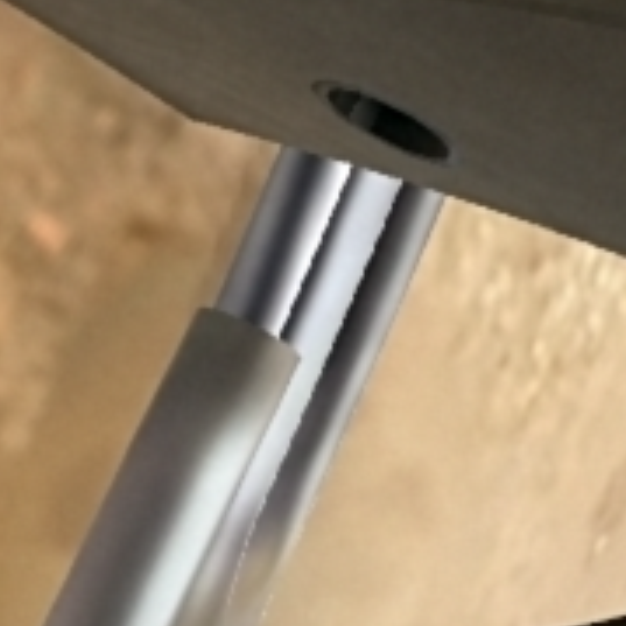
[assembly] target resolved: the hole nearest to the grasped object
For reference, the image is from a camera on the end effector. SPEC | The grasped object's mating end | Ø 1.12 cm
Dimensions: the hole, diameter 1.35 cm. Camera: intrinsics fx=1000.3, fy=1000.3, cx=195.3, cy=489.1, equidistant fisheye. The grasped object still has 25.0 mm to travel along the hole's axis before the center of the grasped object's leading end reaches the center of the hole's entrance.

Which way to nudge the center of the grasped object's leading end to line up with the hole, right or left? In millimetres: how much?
3 mm right
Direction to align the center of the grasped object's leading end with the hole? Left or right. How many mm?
3 mm right
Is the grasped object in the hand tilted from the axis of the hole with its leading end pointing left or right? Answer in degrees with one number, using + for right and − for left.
-2
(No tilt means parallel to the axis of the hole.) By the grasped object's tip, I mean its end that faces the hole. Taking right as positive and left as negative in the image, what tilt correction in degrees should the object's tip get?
2°
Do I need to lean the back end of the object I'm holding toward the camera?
No.
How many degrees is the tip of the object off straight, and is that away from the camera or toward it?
10°, away from the camera
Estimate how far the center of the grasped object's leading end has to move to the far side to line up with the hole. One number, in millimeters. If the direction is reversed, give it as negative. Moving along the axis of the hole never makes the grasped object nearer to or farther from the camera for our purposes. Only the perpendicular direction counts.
0
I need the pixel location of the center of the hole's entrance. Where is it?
(388, 124)
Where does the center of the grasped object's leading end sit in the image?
(248, 334)
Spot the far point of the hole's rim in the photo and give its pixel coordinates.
(380, 138)
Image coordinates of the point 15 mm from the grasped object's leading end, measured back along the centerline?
(181, 473)
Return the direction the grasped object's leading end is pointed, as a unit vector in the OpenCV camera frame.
[0.44, -0.90, 0.02]
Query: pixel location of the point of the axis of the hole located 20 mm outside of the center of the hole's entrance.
(295, 300)
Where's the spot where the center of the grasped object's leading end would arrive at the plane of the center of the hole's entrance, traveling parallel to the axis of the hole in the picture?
(365, 111)
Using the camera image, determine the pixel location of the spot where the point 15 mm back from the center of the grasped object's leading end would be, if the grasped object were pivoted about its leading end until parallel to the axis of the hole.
(178, 469)
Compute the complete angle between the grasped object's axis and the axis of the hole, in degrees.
10
